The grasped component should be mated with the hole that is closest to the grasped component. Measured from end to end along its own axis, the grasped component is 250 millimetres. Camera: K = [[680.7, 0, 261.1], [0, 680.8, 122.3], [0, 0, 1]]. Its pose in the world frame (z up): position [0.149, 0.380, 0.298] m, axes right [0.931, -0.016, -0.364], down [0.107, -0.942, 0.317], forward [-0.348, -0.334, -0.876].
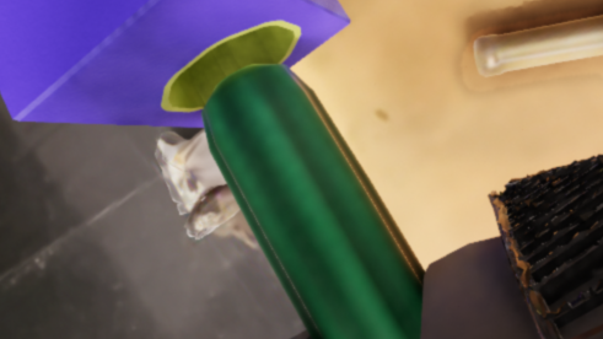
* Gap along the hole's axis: 1.3 mm
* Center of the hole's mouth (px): [231, 69]
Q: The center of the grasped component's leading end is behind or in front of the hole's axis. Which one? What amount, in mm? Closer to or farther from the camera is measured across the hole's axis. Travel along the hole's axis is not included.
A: Behind, 1.8 mm
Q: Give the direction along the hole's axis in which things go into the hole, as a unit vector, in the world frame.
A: [-0.63, 0.71, -0.32]
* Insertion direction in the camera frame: [-0.48, -0.84, 0.26]
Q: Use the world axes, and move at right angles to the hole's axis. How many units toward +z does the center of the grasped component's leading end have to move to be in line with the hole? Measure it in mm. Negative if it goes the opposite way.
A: 1.5
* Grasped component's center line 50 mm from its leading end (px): [370, 309]
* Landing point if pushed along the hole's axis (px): [233, 72]
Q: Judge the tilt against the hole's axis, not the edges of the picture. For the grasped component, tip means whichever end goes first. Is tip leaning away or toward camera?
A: toward
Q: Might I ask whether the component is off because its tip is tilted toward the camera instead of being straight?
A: Yes
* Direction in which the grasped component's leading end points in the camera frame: [-0.49, -0.86, 0.16]
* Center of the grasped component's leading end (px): [236, 77]
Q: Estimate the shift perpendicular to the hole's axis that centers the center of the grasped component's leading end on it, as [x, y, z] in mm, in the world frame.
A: [0.3, 1.0, 1.5]
